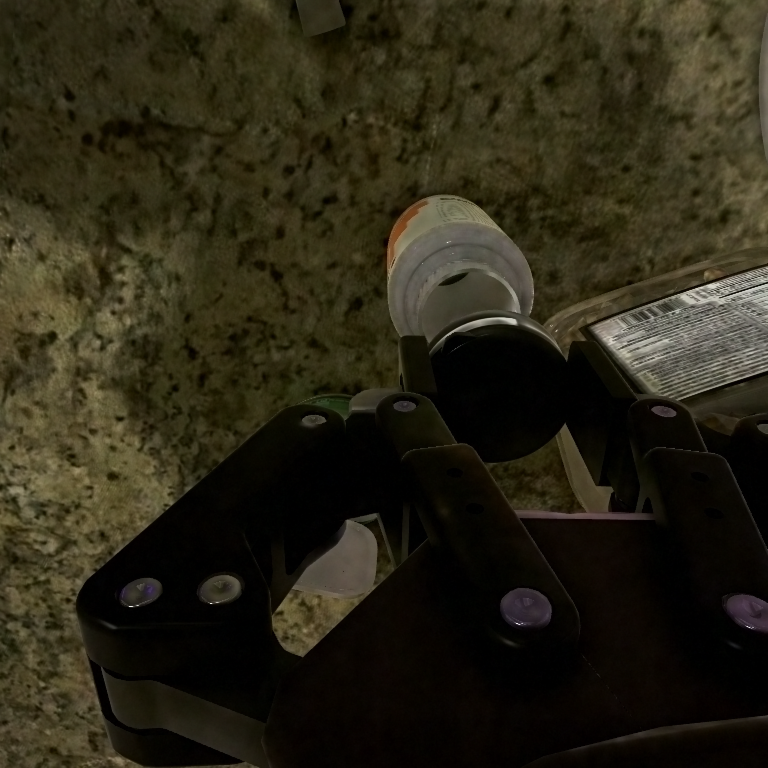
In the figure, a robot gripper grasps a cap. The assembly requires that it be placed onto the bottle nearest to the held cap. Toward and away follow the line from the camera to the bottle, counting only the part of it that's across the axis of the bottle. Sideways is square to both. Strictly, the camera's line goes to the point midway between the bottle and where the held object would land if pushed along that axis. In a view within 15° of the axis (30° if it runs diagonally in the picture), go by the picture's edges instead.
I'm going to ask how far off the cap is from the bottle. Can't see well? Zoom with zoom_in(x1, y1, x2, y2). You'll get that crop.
zoom_in(340, 180, 660, 500)
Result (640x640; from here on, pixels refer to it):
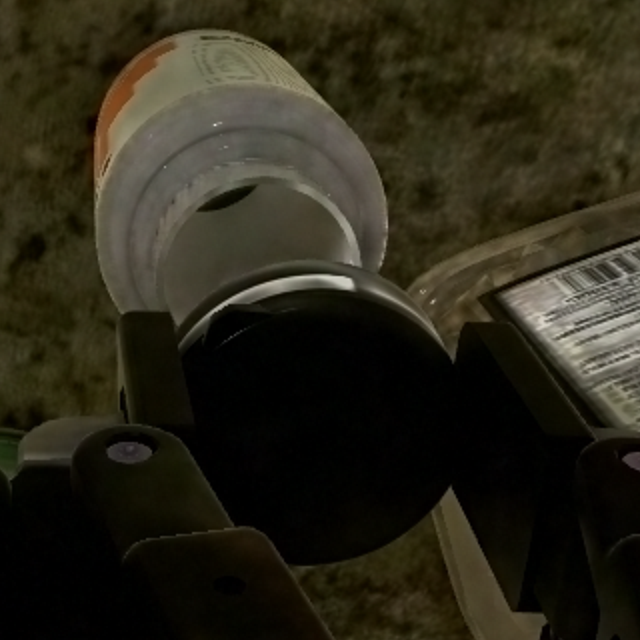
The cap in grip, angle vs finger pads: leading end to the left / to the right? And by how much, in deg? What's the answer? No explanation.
right, 1 degree
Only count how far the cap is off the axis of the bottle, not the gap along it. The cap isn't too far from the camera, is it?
Yes, it is.
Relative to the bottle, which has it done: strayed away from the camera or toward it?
away
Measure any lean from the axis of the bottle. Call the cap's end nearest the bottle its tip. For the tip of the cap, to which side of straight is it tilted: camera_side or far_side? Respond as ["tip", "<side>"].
["tip", "camera_side"]
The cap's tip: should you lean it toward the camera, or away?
away
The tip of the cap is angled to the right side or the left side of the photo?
It is angled to the right side.
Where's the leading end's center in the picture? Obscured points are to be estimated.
(299, 393)
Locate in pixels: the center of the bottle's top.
(258, 277)
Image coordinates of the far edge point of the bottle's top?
(292, 366)
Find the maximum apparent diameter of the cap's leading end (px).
293 px
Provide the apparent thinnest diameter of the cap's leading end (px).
253 px
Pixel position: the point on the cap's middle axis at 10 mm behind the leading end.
(309, 428)
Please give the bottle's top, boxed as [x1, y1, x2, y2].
[155, 176, 361, 373]
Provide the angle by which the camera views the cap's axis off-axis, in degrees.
29 degrees
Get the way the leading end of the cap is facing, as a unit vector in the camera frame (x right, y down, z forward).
[0.02, -0.47, 0.88]
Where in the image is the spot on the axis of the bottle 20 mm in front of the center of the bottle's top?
(275, 321)
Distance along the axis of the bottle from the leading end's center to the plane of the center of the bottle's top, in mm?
25.1 mm
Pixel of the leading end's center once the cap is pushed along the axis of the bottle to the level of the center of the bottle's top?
(275, 330)
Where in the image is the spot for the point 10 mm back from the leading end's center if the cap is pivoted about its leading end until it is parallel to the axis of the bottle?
(311, 423)
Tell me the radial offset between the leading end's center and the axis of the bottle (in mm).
9.2 mm
